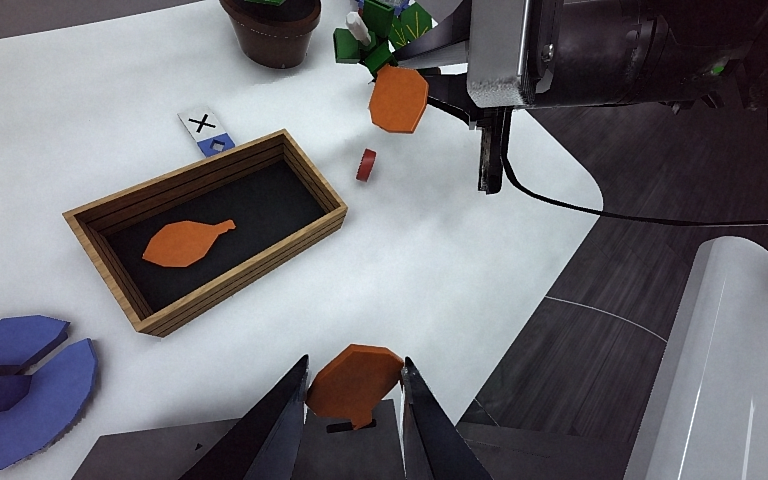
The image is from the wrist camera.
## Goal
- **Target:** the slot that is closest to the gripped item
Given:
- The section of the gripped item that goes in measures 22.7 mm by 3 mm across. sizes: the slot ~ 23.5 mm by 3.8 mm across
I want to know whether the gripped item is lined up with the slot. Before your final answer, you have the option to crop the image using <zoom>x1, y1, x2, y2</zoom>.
<zoom>200, 170, 510, 480</zoom>
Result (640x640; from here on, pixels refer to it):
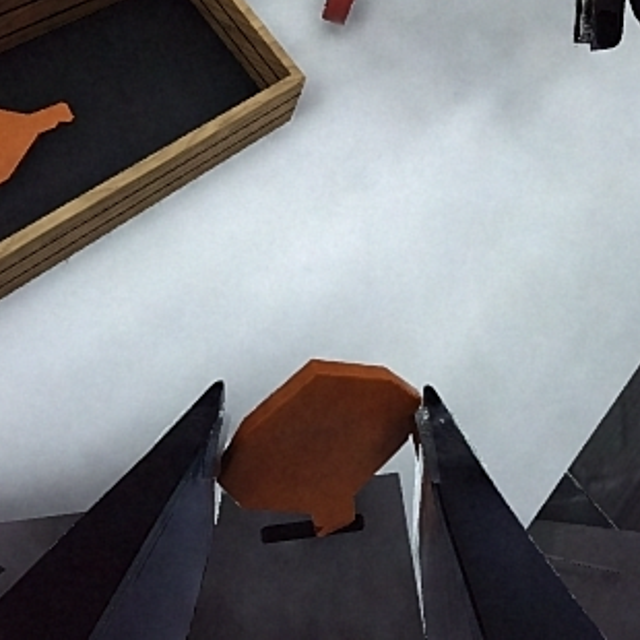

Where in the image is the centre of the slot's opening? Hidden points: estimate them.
[312, 528]

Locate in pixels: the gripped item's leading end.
[333, 522]

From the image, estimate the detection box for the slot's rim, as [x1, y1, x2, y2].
[260, 513, 364, 544]

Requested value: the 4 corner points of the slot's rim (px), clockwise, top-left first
[260, 526], [363, 513], [364, 530], [260, 544]

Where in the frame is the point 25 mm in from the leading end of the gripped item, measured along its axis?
[326, 468]

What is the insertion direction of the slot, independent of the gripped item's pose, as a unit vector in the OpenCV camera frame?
[0.01, 0.87, 0.49]

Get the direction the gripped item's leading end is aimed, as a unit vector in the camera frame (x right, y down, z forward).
[0.00, 0.77, 0.64]

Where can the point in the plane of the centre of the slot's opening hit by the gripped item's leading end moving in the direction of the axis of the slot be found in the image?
[338, 573]

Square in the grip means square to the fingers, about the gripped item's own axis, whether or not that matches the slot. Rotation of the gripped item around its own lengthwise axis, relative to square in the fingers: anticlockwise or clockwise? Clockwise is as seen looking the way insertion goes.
Anticlockwise

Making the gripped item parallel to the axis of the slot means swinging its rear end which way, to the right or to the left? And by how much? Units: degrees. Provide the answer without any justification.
1° right

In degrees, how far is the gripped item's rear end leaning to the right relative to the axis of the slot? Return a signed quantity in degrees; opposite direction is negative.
-1

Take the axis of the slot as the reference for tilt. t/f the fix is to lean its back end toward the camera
false

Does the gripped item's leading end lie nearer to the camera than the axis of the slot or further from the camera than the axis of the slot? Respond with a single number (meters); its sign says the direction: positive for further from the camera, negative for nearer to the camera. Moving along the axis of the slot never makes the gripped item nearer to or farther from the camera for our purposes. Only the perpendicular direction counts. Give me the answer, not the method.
-0.0103

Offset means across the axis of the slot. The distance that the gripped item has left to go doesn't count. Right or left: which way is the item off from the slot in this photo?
It's off to the right.

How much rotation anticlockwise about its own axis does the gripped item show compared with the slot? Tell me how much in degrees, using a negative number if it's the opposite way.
15

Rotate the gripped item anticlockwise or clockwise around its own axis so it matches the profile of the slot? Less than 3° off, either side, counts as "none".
Clockwise
